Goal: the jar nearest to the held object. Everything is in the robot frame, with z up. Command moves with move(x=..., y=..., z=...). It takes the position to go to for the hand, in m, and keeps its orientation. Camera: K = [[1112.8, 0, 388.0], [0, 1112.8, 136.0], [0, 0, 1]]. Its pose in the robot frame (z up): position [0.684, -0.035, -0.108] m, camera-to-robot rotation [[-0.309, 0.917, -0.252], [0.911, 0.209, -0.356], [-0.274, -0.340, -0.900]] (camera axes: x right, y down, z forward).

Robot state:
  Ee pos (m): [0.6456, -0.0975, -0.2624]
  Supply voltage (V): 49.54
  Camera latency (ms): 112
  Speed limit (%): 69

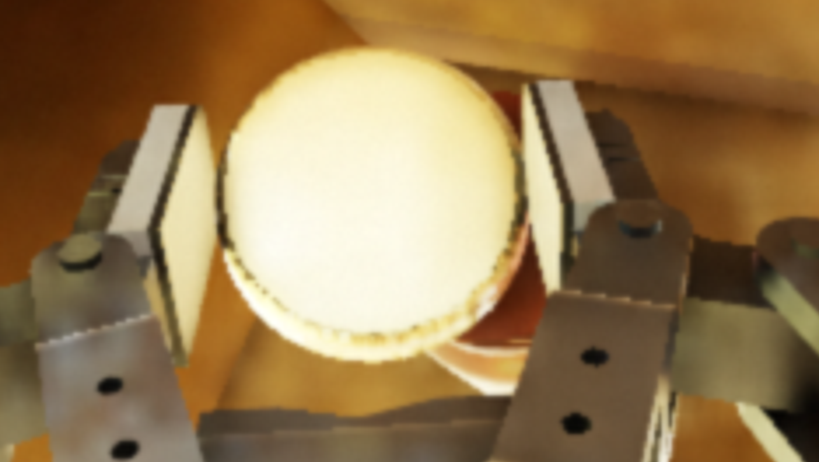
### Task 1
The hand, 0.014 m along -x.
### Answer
move(x=0.6316, y=-0.0975, z=-0.2624)
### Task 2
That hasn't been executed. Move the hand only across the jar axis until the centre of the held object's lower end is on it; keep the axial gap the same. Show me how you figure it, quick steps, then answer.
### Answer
Now at [0.6456, -0.0975, -0.2624]
Move by [-0.0058, 0.0170, 0.0000]
x: 0.6456 - 0.0058 = 0.6398
y: -0.0975 + 0.0170 = -0.0805
z: -0.2624 + 0.0000 = -0.2624
Final answer: move(x=0.6398, y=-0.0805, z=-0.2624)
